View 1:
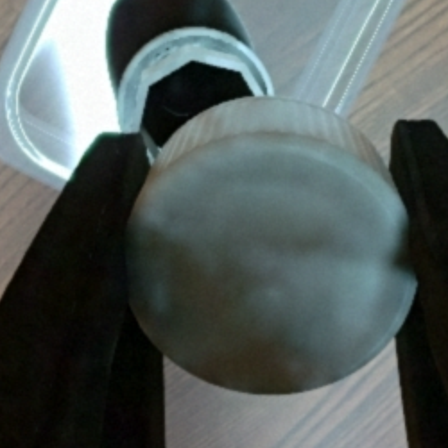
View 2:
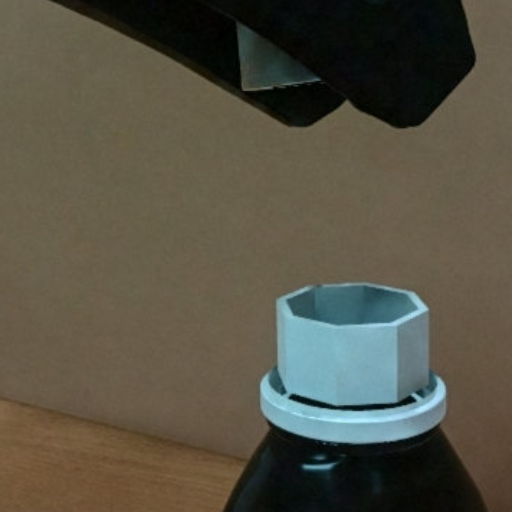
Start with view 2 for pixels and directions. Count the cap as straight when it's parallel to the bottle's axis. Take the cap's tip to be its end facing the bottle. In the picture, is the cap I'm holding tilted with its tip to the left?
No
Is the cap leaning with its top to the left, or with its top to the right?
Top to the left
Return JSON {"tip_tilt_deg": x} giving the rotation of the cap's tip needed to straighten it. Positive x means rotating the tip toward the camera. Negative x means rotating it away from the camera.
{"tip_tilt_deg": -8}
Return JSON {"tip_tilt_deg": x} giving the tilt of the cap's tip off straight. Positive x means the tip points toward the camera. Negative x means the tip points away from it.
{"tip_tilt_deg": 8}
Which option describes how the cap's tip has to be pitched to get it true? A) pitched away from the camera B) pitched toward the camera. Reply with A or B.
A
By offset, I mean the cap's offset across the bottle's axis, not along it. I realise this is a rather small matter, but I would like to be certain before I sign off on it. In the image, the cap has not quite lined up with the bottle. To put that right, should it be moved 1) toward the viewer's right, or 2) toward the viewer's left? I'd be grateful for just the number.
1
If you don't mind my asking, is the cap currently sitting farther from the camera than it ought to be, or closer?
closer
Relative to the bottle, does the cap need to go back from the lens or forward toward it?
Back from the lens, 6.0 mm.
